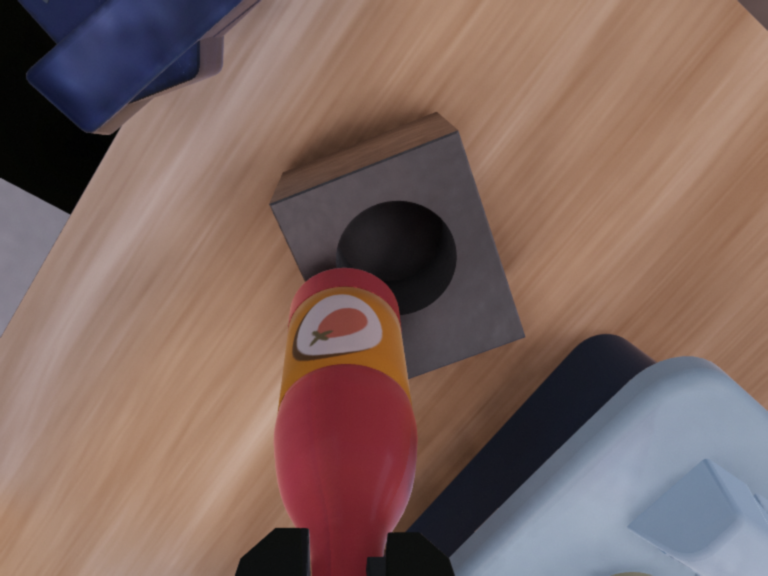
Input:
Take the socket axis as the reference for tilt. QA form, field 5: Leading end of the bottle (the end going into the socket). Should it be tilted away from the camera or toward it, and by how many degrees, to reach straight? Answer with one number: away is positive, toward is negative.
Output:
8°

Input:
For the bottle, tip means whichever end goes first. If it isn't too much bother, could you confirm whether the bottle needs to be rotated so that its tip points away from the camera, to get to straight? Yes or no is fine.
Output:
Yes

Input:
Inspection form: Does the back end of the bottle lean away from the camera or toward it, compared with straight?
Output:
The back end leans 8° away from the camera.

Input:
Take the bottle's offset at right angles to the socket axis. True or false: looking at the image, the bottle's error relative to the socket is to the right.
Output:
False

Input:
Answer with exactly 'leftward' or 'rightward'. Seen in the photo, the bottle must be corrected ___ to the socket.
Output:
rightward

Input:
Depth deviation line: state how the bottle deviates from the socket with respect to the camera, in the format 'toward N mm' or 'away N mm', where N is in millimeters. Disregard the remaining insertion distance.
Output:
away 14 mm

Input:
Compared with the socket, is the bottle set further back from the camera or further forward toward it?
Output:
Further back
